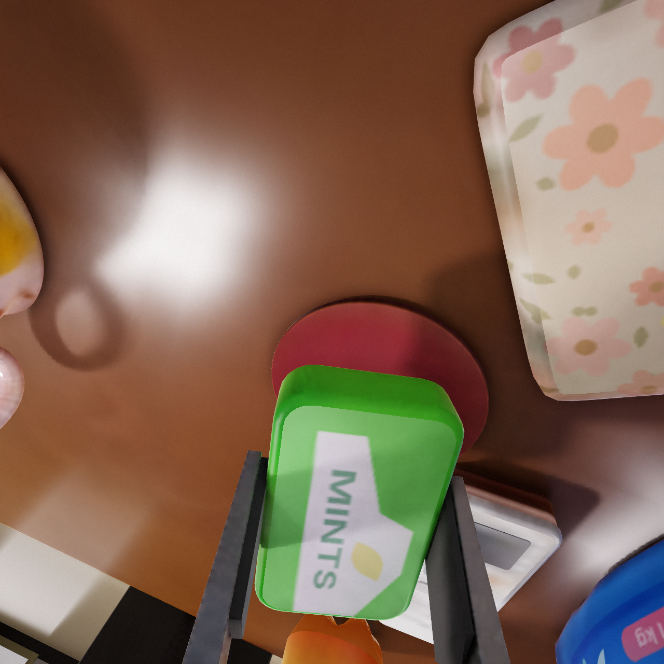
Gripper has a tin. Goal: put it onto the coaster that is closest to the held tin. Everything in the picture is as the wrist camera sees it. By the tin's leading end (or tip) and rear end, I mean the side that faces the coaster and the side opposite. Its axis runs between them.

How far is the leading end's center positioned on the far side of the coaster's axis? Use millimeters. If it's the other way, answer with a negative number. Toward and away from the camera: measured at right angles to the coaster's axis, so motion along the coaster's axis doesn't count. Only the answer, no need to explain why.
0.2
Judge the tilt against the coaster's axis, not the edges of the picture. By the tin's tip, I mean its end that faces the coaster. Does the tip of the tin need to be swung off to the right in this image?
Yes.
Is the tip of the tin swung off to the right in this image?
No.
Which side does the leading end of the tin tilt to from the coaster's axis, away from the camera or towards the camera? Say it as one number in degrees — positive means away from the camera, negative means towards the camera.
14
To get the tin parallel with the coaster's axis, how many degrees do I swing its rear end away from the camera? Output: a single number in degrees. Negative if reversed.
14
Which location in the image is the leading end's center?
(347, 478)
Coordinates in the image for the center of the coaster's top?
(372, 399)
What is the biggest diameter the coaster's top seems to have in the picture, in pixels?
224 px
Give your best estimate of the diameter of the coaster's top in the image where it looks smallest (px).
166 px
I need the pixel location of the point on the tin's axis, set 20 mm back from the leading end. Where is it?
(350, 525)
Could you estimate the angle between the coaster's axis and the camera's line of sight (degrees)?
43 deg
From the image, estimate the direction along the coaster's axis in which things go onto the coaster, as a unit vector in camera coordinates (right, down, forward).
[0.28, -0.52, 0.81]
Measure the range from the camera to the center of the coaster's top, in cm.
17.5 cm
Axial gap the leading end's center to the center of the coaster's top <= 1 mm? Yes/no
No
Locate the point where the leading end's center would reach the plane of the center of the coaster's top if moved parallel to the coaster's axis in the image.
(371, 399)
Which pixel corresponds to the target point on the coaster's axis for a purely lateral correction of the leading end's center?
(348, 478)
